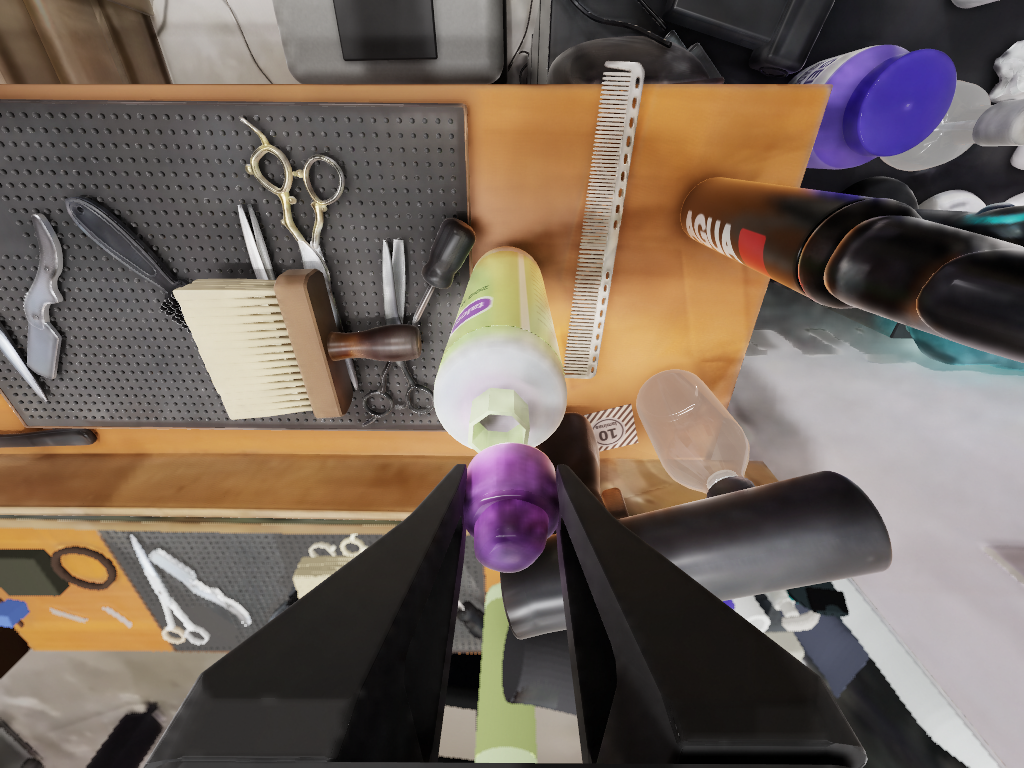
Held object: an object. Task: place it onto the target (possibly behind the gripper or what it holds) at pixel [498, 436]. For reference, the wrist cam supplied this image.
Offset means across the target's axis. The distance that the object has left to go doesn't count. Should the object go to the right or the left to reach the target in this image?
The left
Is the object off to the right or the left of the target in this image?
The right
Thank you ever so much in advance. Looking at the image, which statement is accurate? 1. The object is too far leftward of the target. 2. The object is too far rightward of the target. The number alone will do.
2
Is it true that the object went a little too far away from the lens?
Yes
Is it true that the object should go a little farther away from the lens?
No
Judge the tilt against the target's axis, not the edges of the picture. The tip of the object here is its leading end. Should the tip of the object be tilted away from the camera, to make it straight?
Yes
